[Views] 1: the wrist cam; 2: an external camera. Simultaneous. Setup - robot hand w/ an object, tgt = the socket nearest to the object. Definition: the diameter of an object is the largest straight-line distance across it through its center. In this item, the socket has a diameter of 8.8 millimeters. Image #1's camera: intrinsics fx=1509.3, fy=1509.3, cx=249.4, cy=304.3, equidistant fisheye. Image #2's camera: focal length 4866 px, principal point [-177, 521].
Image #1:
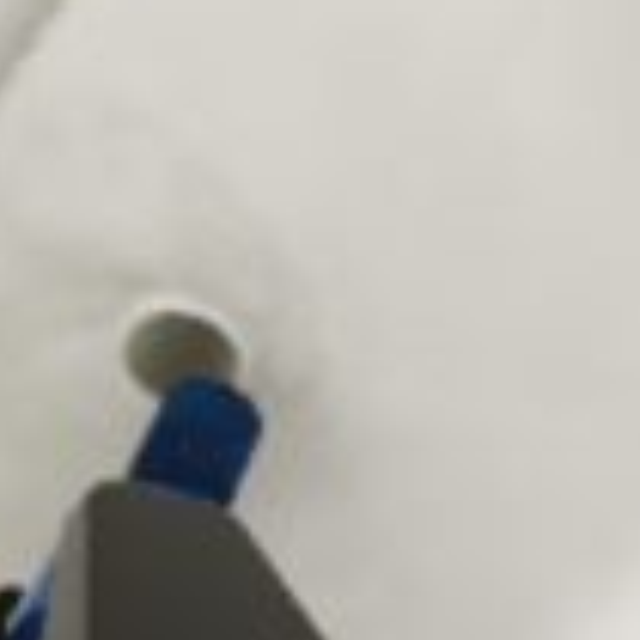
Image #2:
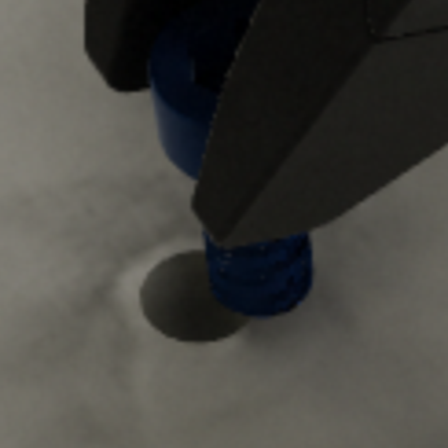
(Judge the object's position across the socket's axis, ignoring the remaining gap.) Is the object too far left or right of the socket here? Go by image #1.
right

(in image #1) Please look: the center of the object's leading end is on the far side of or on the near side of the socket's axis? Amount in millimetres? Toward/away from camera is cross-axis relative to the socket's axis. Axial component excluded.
3.3 mm to the far side

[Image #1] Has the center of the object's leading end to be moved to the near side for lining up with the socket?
Yes
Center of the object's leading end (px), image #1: [211, 417]
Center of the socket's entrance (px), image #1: [180, 360]
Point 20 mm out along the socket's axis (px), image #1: [121, 543]
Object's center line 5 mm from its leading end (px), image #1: [193, 457]
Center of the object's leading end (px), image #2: [261, 278]
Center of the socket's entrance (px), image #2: [198, 295]
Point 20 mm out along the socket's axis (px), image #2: [196, 126]
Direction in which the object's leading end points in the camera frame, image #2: [0.14, 0.53, 0.84]
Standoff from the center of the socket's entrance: 1.4 mm
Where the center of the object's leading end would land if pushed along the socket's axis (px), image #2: [261, 290]
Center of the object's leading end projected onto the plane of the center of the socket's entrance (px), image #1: [215, 405]
